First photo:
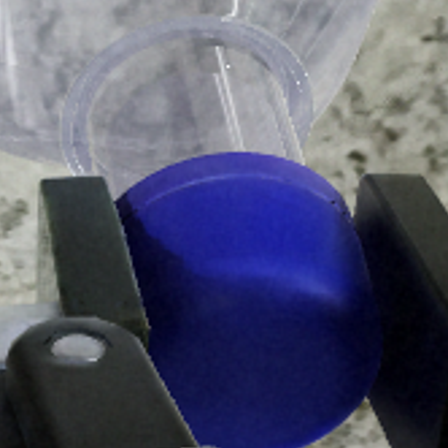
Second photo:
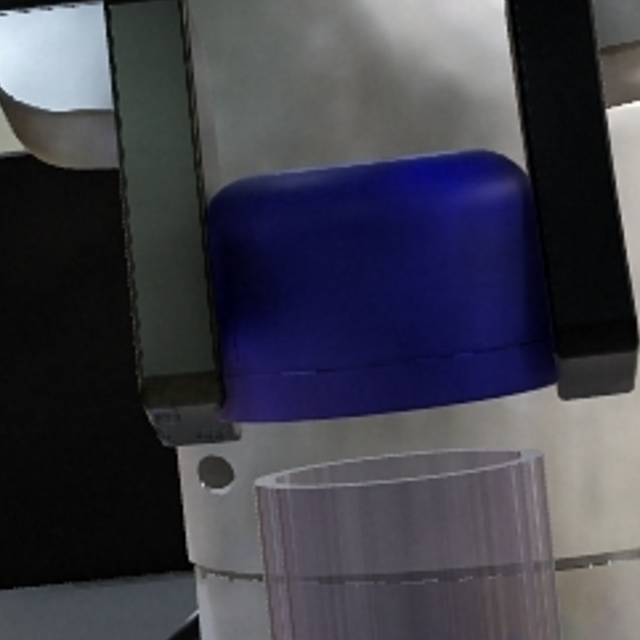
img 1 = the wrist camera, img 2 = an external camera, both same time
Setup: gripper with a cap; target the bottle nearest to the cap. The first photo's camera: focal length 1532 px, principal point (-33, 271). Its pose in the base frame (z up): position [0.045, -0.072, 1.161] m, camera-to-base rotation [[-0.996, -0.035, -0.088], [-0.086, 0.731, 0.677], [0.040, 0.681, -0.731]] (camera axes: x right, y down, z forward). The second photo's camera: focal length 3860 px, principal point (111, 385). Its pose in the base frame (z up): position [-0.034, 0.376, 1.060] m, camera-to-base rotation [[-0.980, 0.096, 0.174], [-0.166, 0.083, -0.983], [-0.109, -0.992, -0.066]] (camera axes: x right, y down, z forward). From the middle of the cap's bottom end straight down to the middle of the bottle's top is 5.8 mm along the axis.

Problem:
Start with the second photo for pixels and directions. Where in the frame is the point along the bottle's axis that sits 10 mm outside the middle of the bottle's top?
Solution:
(386, 353)

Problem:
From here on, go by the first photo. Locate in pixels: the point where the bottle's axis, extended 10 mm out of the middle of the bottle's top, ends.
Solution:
(225, 293)

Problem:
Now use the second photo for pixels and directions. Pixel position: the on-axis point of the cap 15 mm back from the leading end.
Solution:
(368, 228)

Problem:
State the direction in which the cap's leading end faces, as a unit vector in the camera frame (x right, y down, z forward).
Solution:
[0.12, 0.99, 0.07]

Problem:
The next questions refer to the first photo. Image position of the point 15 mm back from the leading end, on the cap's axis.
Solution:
(240, 351)

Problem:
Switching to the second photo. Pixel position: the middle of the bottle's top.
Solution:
(398, 467)

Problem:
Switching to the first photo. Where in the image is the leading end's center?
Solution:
(219, 256)

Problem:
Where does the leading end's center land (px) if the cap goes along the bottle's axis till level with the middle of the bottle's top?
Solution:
(211, 222)

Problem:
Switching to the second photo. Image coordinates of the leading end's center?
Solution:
(388, 399)

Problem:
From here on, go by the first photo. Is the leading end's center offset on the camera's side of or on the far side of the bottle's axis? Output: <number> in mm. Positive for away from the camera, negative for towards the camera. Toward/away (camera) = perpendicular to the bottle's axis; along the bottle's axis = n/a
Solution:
-1.9

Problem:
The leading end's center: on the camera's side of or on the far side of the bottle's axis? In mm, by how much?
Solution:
1.9 mm to the camera's side

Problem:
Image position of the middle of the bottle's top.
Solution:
(211, 234)

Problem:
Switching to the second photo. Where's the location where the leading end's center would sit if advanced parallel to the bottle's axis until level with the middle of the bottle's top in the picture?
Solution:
(395, 465)

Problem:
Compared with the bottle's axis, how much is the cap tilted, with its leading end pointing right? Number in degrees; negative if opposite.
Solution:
1
